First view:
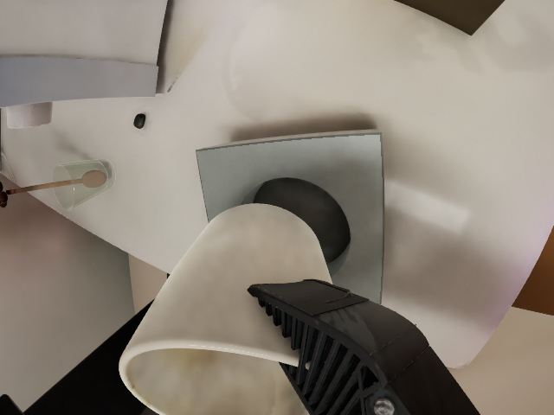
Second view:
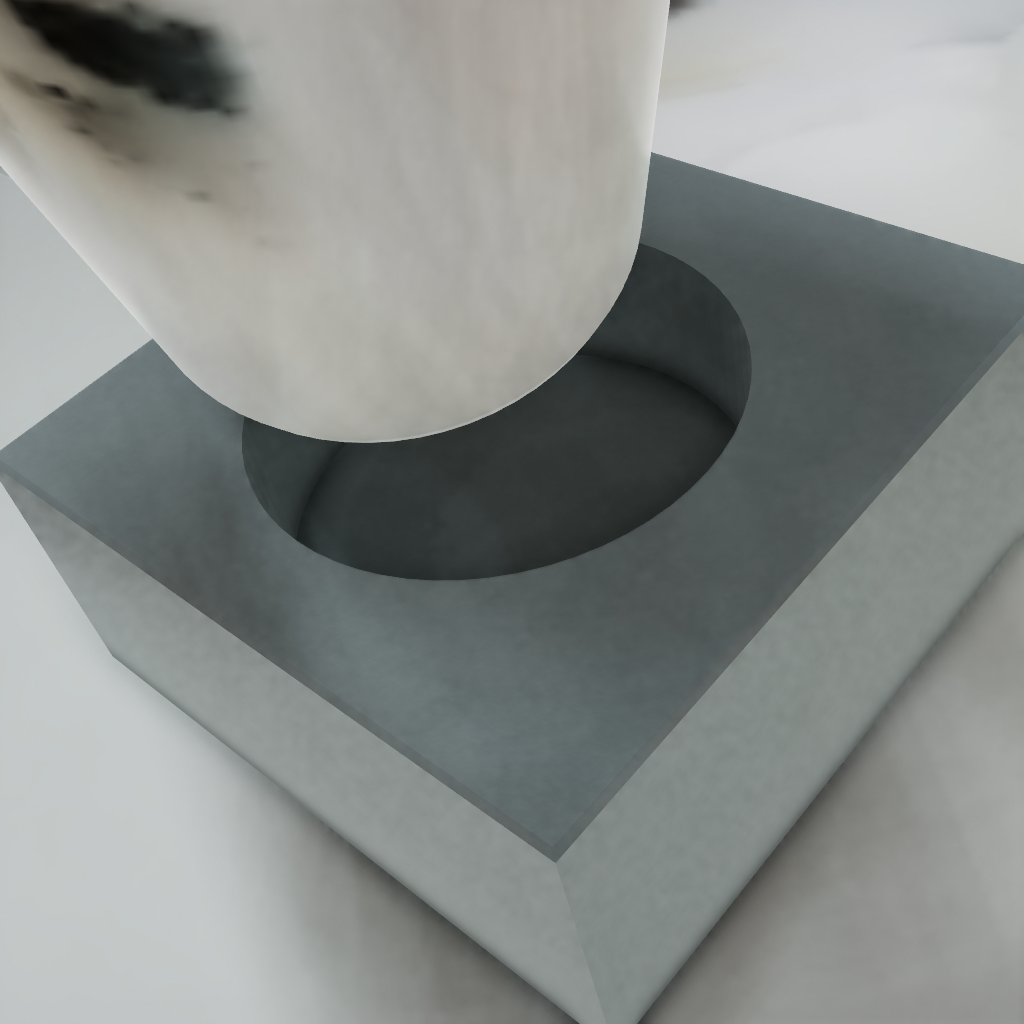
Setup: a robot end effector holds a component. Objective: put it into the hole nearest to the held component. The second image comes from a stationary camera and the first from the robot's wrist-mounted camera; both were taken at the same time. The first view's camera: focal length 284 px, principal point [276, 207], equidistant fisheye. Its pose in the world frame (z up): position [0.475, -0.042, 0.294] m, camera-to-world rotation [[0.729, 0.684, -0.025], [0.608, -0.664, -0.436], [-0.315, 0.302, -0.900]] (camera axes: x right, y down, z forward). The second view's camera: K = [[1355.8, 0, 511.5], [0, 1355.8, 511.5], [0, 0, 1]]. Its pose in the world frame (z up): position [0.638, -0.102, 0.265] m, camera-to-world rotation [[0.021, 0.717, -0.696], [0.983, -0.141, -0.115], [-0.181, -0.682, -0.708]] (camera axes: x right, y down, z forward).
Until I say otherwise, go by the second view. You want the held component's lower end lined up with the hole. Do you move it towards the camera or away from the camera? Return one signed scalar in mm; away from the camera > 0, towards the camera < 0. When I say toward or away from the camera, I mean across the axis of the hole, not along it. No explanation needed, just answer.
-8.1
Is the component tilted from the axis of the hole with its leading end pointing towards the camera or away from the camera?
away
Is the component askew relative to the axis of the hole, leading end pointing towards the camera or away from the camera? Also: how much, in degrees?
away, 17.5°
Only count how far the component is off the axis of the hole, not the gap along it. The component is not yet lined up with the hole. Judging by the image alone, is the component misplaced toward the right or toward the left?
Toward the left
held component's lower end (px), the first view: [260, 254]
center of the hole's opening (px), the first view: [289, 236]
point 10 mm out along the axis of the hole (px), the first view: [285, 243]
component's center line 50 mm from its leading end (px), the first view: [248, 323]
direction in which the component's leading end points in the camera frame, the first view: [0.05, -0.46, 0.89]
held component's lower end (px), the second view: [393, 240]
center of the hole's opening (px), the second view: [490, 383]
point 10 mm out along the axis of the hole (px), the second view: [476, 329]
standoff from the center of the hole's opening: 22.2 mm
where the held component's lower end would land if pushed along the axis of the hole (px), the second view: [429, 364]
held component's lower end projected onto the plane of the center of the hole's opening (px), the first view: [273, 238]
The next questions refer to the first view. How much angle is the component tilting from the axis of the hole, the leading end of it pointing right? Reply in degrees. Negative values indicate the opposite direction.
-15.1
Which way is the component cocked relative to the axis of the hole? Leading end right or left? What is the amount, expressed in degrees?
left, 15.1°
